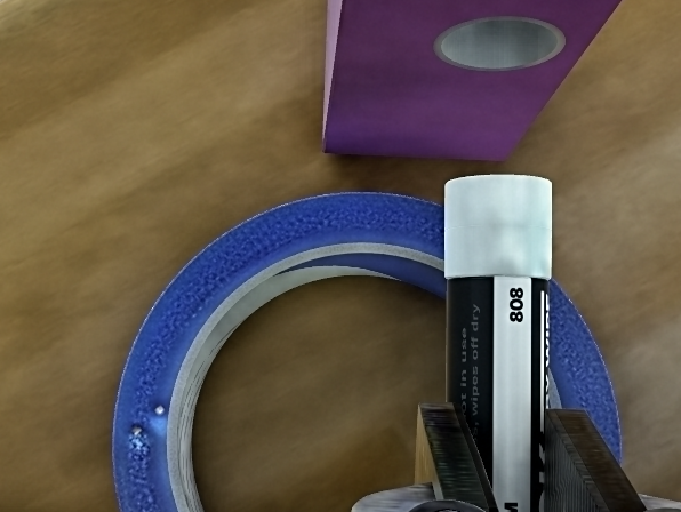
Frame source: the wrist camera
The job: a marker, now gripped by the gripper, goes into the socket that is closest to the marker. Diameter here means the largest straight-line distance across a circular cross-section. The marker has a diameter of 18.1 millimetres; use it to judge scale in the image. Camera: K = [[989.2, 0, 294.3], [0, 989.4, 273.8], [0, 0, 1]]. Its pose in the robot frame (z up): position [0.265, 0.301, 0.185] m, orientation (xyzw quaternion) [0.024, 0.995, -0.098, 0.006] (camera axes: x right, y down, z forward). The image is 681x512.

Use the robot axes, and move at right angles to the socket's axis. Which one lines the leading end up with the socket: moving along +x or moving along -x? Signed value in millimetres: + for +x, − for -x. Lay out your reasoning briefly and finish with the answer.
Move right ≈ 0.1 mm, along [-0.98, 0.09, 0.18]
Move farther from the camera ≈ -2.3 mm, along [-0.18, 0.02, -0.98]
x: 0.1 × -0.98 + -2.3 × -0.18 = 0.3 mm
Answer: 0.3

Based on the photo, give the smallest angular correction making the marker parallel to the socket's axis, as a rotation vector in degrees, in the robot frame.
[7, -1, -1]

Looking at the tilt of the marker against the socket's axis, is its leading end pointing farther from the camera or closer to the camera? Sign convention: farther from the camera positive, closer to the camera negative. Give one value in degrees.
-7

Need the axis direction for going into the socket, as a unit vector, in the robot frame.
[-0.09, -1.00, 0.00]

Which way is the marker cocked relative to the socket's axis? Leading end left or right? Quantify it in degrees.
0°

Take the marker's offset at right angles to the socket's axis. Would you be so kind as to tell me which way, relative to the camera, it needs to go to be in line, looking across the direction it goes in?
Toward the camera

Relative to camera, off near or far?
Far

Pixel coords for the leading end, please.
(497, 183)

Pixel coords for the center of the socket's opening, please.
(498, 45)

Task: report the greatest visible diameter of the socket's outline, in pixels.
116 px

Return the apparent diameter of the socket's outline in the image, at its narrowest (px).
48 px

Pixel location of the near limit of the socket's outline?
(498, 20)

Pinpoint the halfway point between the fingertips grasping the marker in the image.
(496, 460)

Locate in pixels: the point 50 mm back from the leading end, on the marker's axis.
(496, 474)

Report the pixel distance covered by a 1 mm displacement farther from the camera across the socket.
2.4

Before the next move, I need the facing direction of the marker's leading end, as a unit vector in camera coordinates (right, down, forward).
[0.02, -1.00, 0.07]

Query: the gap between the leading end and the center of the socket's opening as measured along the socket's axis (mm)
24.5 mm

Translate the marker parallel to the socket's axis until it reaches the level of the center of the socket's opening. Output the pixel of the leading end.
(498, 50)

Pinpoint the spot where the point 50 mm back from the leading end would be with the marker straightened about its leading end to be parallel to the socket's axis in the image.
(497, 477)
